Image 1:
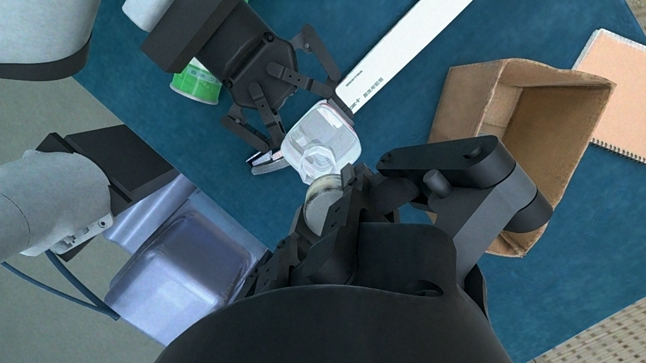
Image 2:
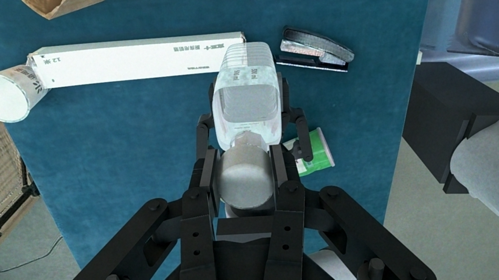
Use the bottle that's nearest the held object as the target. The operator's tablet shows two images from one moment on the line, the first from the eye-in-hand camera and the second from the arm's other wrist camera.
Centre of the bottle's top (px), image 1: [316, 169]
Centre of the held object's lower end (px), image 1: [332, 199]
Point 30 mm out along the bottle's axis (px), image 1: [314, 184]
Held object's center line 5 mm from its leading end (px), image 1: [332, 202]
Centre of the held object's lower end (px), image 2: [245, 166]
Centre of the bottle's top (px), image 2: [248, 159]
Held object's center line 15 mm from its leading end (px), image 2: [245, 182]
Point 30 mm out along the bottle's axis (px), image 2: [248, 186]
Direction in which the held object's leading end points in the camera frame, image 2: [-0.01, -0.52, 0.86]
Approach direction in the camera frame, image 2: [0.01, -0.51, 0.86]
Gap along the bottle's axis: 29 mm
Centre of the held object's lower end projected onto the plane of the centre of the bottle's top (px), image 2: [246, 142]
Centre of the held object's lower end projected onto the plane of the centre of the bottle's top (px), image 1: [332, 183]
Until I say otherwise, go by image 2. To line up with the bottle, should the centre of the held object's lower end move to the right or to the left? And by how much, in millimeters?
2 mm right
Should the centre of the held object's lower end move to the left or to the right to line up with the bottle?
Right
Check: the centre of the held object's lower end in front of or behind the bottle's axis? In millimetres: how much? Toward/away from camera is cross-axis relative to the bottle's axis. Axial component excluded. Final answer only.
14 mm in front
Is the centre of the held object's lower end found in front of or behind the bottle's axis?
In front
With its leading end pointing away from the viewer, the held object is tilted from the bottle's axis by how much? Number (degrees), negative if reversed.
0
